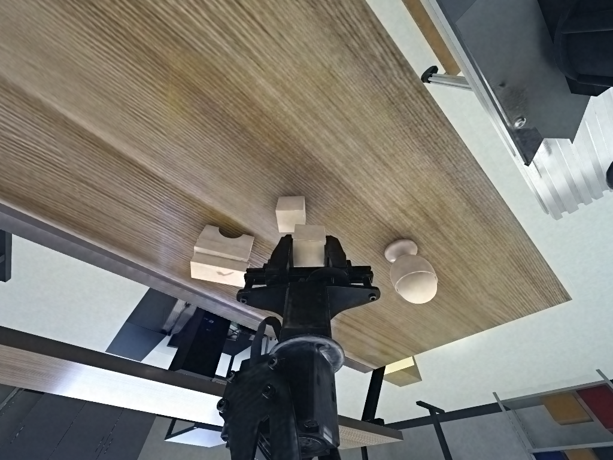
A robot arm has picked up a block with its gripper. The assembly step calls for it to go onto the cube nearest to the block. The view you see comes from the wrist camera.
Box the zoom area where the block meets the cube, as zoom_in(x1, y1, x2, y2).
zoom_in(260, 200, 360, 300)
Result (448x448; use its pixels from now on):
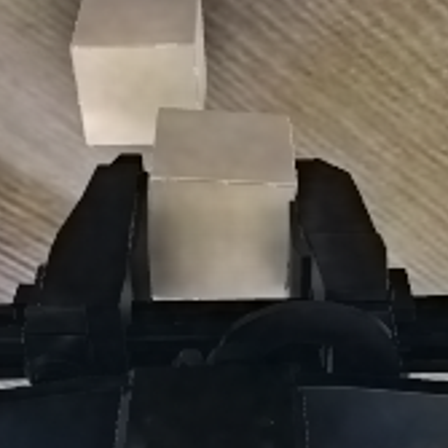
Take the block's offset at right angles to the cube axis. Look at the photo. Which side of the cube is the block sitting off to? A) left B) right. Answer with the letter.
B
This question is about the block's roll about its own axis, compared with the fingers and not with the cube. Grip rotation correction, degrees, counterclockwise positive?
+5°
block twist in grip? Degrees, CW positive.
+5°
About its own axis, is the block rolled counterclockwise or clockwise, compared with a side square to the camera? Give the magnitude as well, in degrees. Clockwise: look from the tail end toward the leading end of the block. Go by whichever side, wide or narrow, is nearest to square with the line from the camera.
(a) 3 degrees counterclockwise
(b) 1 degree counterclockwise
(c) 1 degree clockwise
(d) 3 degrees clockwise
d
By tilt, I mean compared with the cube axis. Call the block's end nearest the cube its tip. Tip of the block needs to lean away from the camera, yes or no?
No
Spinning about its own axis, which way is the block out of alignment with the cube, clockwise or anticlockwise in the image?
It's out clockwise.
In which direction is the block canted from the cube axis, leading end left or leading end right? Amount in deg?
right, 1 degree
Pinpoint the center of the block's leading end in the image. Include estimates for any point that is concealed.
(219, 165)
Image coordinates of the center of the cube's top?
(138, 97)
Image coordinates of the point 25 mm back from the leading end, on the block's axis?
(218, 227)
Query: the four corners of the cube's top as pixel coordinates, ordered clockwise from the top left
(68, 47), (196, 43), (203, 144), (85, 147)
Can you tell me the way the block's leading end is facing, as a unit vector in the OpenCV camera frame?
[0.02, -0.48, 0.88]
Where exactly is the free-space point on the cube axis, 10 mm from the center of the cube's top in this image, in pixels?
(135, 122)
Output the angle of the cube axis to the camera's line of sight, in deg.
36 degrees
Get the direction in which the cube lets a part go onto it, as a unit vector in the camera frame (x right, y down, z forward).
[0.02, -0.61, 0.79]
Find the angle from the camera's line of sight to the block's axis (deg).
31 degrees
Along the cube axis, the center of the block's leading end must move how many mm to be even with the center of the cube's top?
22 mm
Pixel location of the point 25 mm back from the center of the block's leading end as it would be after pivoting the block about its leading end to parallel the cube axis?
(218, 243)
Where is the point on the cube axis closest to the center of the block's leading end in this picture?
(130, 153)
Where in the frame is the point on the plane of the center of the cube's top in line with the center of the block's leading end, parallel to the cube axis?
(220, 109)
